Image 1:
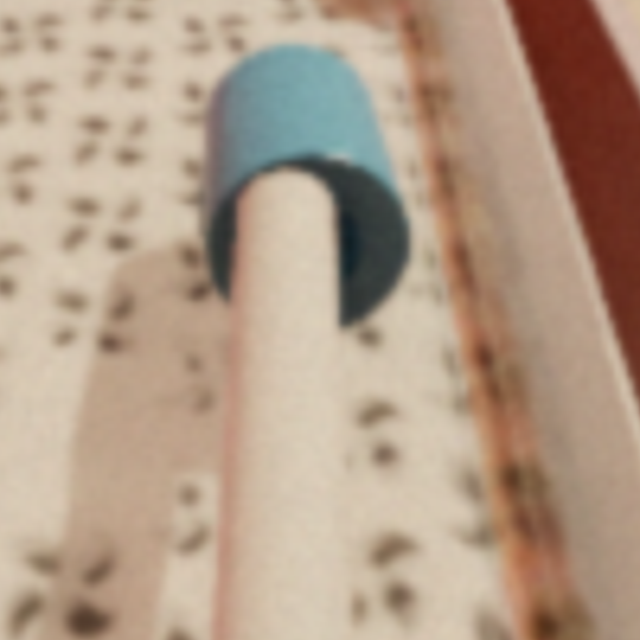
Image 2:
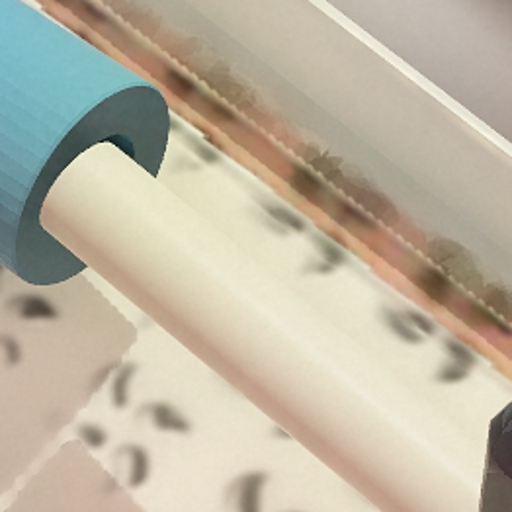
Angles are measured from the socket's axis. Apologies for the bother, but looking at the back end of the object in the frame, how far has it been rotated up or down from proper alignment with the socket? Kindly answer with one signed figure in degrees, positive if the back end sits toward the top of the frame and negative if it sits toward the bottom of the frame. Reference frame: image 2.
-6°
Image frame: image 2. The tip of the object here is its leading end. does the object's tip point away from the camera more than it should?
no
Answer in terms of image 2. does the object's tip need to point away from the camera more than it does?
yes
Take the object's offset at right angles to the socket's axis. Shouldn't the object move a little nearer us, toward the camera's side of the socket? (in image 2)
No
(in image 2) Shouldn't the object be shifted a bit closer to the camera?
No
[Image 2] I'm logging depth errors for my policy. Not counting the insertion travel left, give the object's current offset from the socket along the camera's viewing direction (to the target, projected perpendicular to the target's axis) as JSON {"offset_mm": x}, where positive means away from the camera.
{"offset_mm": -9.1}
